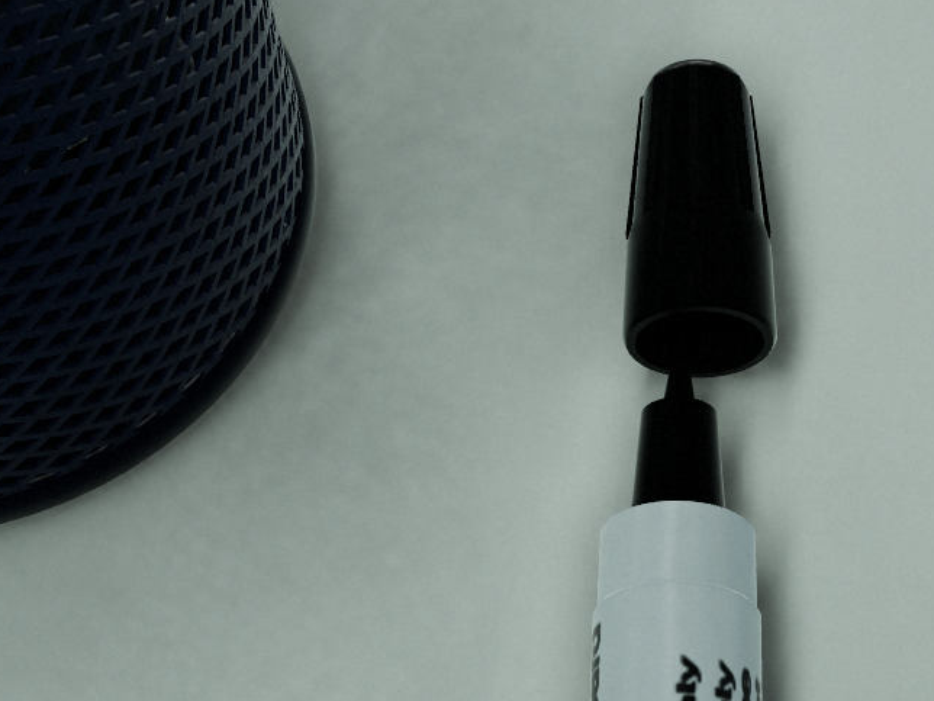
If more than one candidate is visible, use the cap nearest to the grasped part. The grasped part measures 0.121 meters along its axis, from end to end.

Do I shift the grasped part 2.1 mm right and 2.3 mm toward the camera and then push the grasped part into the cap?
No. Tilt the grasped part's tail end 4° away from the camera, pivoting on its leading end. Then make that move, and guide it straight in.
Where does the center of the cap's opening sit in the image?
[699, 343]
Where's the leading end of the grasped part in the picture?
[679, 367]
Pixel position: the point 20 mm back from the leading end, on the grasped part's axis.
[677, 536]
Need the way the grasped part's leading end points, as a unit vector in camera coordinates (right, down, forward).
[0.02, -0.89, 0.46]
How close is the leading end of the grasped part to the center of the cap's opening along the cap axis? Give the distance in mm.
1.5 mm
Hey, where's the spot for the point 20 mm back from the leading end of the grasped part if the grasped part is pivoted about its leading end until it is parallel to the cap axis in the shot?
[681, 542]
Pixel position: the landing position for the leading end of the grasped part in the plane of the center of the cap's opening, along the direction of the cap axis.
[679, 354]
